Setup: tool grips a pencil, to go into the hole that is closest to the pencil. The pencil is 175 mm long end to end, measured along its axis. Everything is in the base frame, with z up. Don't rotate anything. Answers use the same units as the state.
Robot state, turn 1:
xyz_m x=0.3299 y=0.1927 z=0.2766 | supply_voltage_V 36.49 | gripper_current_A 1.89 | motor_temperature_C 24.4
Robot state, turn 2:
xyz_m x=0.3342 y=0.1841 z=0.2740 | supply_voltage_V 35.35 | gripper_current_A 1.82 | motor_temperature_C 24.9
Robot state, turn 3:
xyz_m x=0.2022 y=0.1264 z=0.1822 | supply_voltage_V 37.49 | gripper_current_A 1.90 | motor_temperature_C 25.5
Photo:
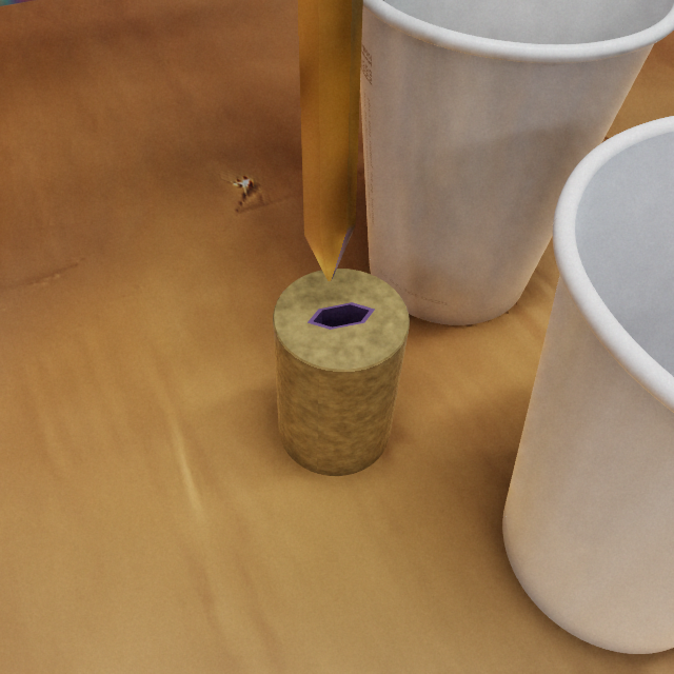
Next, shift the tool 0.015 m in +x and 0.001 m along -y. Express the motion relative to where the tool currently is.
x=0.0150 y=-0.0010 z=0.0000
